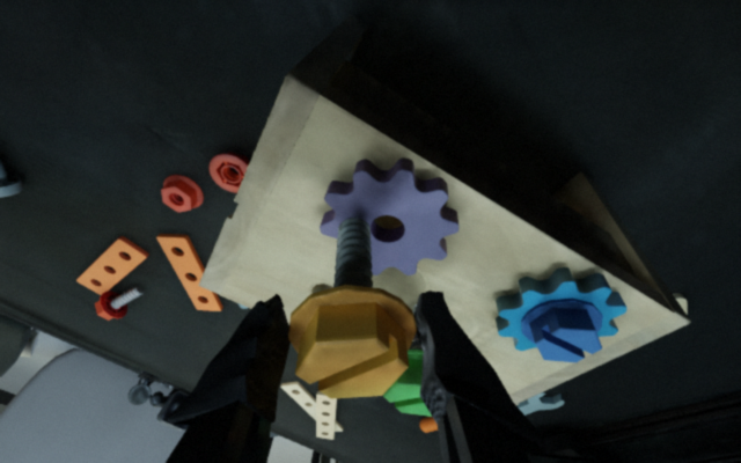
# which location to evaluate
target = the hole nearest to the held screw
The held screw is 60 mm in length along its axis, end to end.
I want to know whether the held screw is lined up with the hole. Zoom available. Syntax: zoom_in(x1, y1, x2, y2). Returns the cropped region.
zoom_in(290, 150, 450, 310)
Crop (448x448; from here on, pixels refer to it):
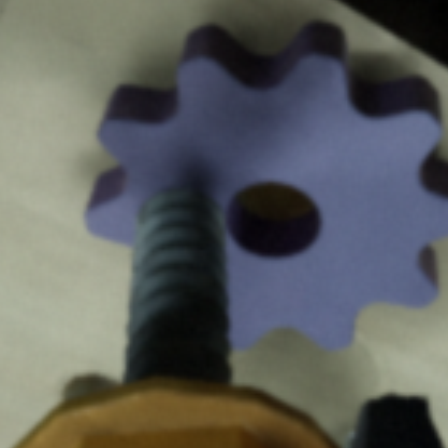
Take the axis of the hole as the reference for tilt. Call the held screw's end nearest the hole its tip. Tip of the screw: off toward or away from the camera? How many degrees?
Away, 4°
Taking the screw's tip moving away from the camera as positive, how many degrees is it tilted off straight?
4°
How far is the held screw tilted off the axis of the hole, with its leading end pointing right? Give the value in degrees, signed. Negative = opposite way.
-7
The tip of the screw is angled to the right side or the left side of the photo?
It is angled to the left side.
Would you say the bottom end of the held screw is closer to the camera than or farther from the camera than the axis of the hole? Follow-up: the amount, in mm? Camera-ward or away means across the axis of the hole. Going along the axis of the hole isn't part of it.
2 mm closer
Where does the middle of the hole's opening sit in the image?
[272, 221]
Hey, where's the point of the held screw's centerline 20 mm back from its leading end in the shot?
[182, 316]
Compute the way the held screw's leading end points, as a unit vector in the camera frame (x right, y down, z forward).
[-0.03, -0.60, 0.80]
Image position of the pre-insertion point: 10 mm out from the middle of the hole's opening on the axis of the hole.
[267, 269]
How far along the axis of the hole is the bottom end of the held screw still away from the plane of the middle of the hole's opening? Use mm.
5 mm
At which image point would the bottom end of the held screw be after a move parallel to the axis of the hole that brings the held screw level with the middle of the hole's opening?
[189, 194]
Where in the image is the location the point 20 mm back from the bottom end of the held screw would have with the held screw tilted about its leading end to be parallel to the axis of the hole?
[160, 322]
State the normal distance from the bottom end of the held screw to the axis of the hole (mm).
12
